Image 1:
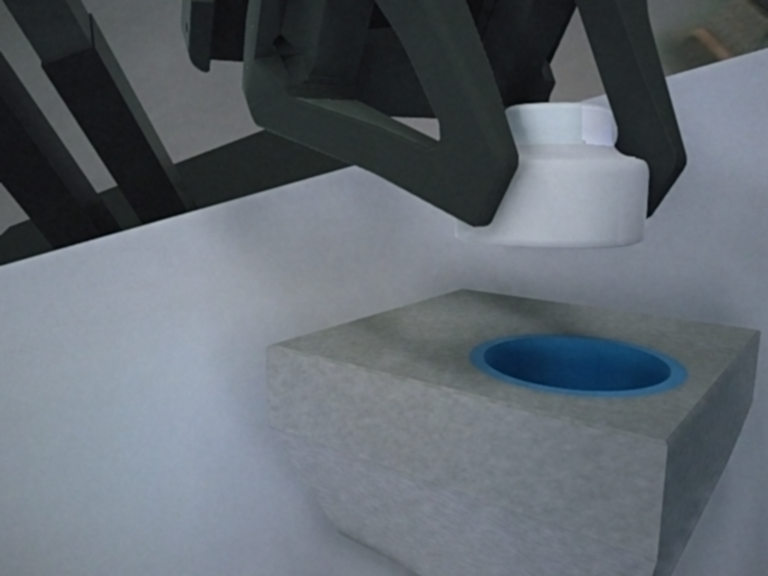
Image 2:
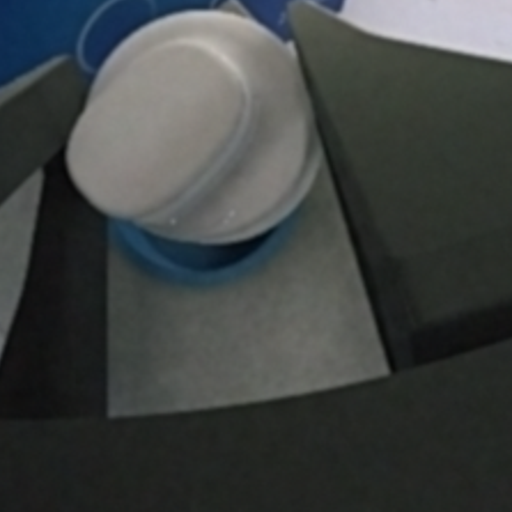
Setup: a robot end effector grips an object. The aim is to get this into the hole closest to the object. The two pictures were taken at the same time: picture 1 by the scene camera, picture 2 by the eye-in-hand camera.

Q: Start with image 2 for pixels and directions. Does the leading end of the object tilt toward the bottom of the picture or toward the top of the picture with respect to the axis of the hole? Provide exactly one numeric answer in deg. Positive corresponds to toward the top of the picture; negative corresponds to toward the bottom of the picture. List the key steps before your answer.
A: Leading end at x=215, y=137
20 mm back along its center line: x=182, y=111
If it were straight, that would be at x=182, y=107
The difference has a component of 4.0 px toward the bottom of the picture
At about 7.36 px/mm, that's 4.0 / 7.36 = 0.5 mm
Its back end leans asin(0.5 / 20) = 1° that way, so its leading end points toward the top of the picture
So: 1
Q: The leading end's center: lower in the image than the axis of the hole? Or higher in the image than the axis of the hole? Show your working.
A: Leading end at x=215, y=137, hole at x=196, y=180
Gap along the axis ≈ 24.8 mm
Pushed straight in, it lands at x=243, y=162
Its miss has a component of 17.1 px toward the top of the picture
Scale that way ≈ 5.07 px/mm
Offset = 17.1 / 5.07 = 3.4 mm
So: higher
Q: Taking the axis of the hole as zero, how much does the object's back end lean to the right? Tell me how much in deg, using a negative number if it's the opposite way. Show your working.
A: Leading end at x=215, y=137
20 mm back along its center line: x=182, y=111
If it were straight, that would be at x=182, y=107
The difference has a component of 0.0 px to the left
At about 7.46 px/mm, that's 0.0 / 7.46 = 0.0 mm
Its back end leans asin(0.0 / 20) = 0° that way
So: 0
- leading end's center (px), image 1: x=546, y=239
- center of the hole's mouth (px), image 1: x=574, y=360
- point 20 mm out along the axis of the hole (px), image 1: x=580, y=261
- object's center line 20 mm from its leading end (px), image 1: x=551, y=128
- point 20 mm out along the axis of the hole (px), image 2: x=166, y=164
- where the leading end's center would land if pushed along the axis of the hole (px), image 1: x=539, y=368
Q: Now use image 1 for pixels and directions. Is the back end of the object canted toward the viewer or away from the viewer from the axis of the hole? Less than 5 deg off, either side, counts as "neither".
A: neither
